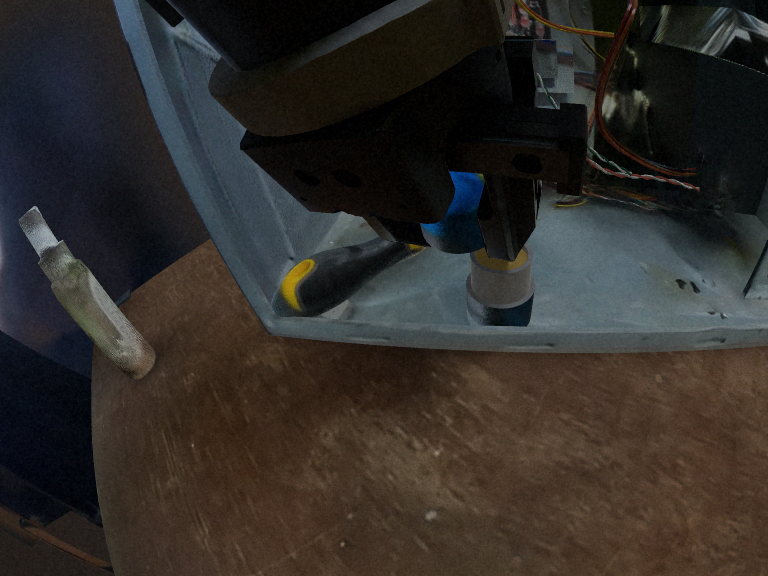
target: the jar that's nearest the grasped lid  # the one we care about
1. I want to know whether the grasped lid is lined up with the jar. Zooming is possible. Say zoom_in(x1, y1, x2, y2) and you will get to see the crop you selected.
zoom_in(370, 130, 570, 330)
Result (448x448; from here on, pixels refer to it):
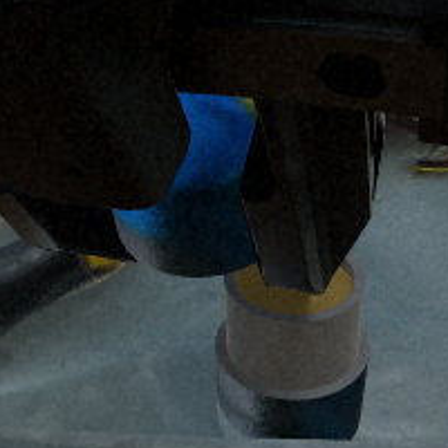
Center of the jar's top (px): [294, 275]
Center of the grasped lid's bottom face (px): [205, 213]
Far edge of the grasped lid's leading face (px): [204, 156]
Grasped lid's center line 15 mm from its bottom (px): [194, 151]
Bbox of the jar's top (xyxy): [223, 235, 364, 321]
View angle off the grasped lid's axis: 47°
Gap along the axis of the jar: 10.9 mm
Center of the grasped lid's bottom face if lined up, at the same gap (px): [294, 226]
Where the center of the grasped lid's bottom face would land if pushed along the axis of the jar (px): [209, 260]
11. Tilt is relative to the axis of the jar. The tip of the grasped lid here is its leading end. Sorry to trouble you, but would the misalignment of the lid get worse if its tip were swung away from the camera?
Yes
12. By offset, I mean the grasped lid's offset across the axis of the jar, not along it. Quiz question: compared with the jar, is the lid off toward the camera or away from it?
Away from it
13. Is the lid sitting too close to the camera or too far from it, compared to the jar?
Too far
